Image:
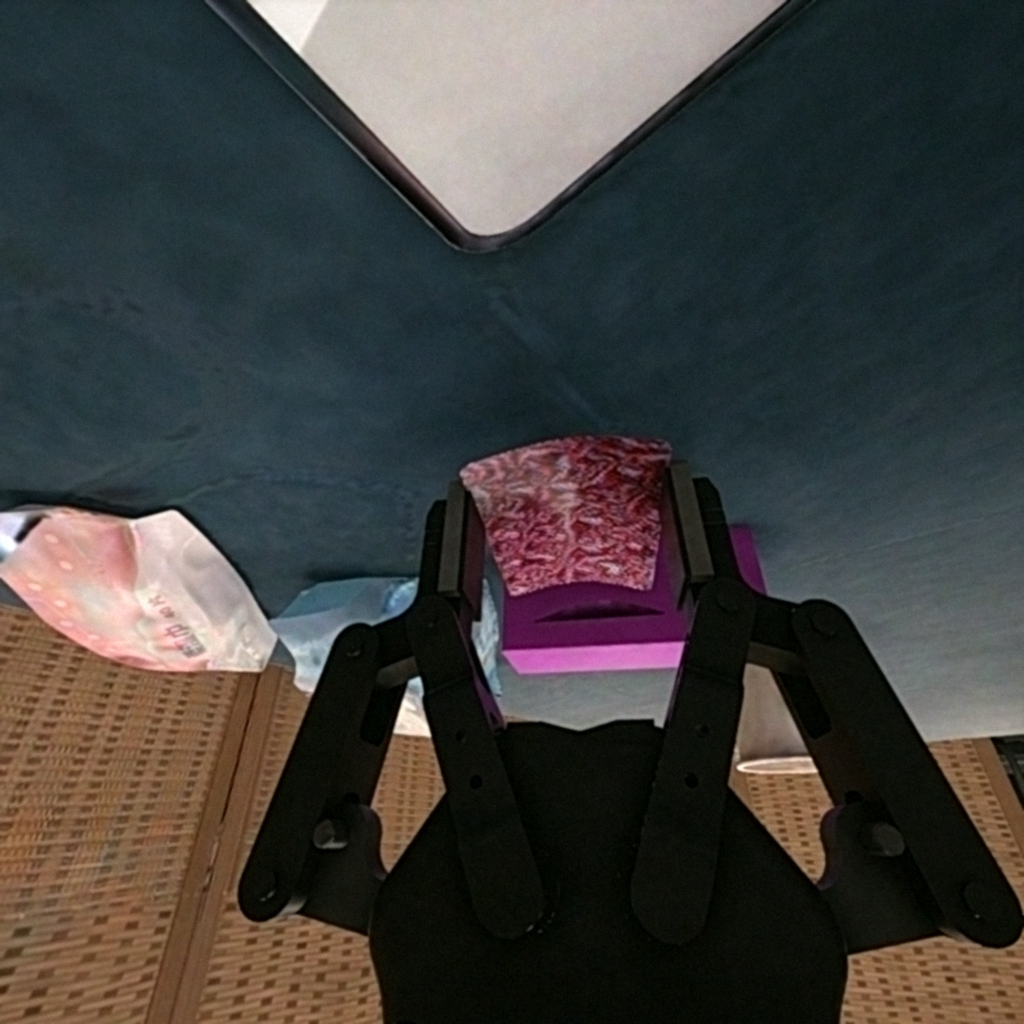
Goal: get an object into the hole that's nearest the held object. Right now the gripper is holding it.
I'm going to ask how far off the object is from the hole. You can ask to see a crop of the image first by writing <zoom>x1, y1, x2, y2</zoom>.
<zoom>460, 420, 750, 710</zoom>
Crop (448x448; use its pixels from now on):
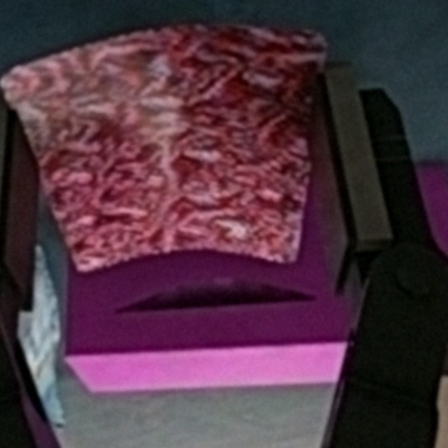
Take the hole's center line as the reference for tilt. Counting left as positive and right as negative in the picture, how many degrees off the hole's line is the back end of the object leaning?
-4°
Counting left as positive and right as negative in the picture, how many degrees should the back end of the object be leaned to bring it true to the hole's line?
4°
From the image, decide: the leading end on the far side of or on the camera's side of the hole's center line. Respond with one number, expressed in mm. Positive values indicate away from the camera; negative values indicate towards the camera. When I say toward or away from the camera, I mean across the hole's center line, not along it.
-1.4
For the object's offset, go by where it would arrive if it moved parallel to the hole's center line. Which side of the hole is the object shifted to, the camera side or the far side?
The camera side, 1.4 mm.
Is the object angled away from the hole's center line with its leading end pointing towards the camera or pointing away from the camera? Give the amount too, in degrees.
0°
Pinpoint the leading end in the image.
(185, 258)
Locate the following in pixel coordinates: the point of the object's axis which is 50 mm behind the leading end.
(171, 157)
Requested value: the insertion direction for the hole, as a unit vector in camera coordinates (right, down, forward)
[0.23, 0.53, 0.82]
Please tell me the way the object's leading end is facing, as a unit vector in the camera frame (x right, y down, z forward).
[0.16, 0.54, 0.82]
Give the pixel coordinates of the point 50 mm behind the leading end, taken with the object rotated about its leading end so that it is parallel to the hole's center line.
(156, 161)
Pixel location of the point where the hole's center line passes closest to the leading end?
(201, 249)
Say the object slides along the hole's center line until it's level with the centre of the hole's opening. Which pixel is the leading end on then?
(197, 301)
